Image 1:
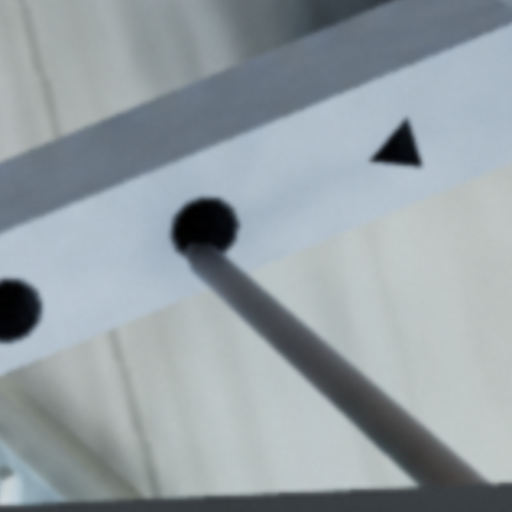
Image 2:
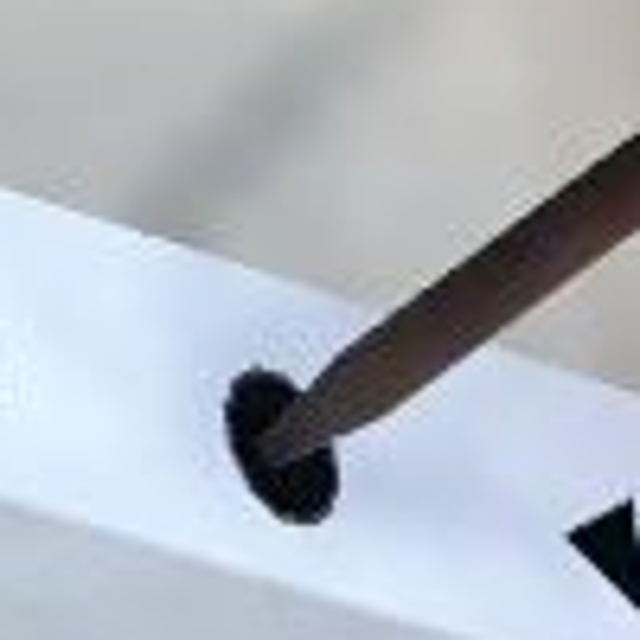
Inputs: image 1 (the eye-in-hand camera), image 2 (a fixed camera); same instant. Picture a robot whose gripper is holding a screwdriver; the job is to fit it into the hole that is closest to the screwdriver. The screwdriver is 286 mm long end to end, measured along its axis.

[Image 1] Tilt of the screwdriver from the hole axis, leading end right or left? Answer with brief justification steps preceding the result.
Leading end at [191, 248]
50 mm back along its center line: [283, 330]
If it were straight, that would be at [301, 405]
The difference has a component of 19.5 px left
At about 7.73 px/mm, that's 19.5 / 7.73 = 2.5 mm
Its back end leans asin(2.5 / 50) = 3° that way, so its leading end points right
Final answer: right

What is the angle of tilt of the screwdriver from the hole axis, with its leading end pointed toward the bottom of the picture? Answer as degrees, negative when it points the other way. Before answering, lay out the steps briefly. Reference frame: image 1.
Leading end at [191, 248]
50 mm back along its center line: [283, 330]
If it were straight, that would be at [301, 405]
The difference has a component of 72.5 px toward the top of the picture
At about 7.31 px/mm, that's 72.5 / 7.31 = 9.9 mm
Its back end leans asin(9.9 / 50) = 11° that way, so its leading end points toward the bottom of the picture
Final answer: 11

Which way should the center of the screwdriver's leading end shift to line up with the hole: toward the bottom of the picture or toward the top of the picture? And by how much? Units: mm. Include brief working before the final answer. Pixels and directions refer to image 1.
Leading end at [191, 248], hole at [204, 229]
Gap along the axis ≈ 0.4 mm
Pushed straight in, it lands at [190, 247]
Its miss has a component of 16.8 px toward the bottom of the picture
Scale that way ≈ 6.29 px/mm
Offset = 16.8 / 6.29 = 2.7 mm
Final answer: up, 2.7 mm
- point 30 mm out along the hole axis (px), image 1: [267, 315]
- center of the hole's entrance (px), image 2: [282, 446]
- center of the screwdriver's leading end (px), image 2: [259, 461]
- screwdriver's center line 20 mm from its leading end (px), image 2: [493, 288]
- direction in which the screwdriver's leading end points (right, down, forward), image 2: [-0.69, 0.51, 0.51]
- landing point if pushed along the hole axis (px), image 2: [254, 463]

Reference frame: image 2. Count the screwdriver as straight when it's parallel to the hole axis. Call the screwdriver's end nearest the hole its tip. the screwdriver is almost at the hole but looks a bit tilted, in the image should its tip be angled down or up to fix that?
its tip should be angled up.

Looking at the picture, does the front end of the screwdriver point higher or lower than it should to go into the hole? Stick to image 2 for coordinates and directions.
lower
